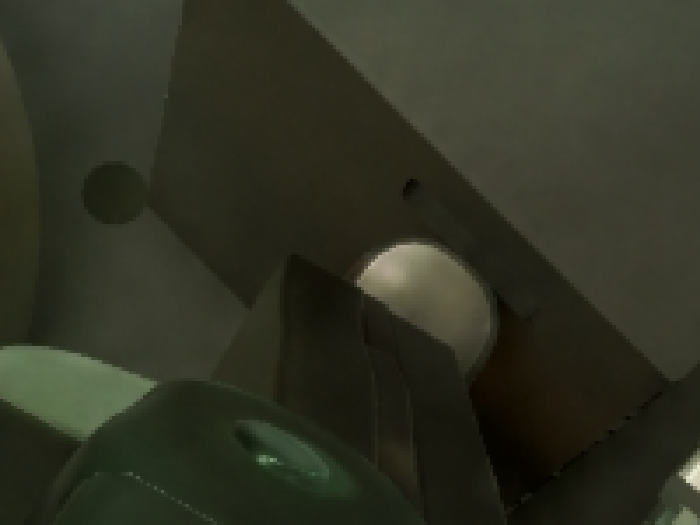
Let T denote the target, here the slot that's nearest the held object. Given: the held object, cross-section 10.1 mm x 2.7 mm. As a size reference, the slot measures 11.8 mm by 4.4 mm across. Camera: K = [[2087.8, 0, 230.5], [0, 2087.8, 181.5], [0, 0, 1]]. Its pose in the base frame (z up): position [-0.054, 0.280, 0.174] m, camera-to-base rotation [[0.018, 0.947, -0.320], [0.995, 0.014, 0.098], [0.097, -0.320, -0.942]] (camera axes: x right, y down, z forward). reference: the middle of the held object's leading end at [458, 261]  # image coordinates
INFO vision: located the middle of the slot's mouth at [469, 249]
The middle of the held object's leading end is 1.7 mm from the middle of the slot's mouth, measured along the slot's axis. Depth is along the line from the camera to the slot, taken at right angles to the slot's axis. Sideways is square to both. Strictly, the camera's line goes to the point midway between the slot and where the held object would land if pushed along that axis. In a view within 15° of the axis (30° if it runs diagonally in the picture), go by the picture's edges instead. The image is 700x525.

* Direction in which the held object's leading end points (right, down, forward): [0.59, -0.75, 0.30]
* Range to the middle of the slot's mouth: 13.5 cm
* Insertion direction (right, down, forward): [0.72, -0.63, 0.29]
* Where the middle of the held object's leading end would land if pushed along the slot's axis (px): [476, 244]

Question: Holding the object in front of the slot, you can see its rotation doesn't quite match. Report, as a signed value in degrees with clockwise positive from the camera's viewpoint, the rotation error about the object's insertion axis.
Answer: +8 degrees

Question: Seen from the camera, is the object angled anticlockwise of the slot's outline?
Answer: No

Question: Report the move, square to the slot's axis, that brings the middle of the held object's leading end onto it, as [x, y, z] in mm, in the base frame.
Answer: [-0.1, -0.1, -1.6]

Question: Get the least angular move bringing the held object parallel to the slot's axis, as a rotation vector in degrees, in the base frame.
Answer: [0, 0, -10]

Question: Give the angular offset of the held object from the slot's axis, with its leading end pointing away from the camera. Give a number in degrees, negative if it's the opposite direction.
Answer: 0

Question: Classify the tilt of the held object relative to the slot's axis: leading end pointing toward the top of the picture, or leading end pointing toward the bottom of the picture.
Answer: Up

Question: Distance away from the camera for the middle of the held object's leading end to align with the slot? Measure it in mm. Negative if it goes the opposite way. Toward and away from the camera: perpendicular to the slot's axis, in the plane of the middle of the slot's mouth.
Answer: 2

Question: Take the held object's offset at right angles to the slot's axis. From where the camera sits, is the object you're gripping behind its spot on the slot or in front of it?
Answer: In front
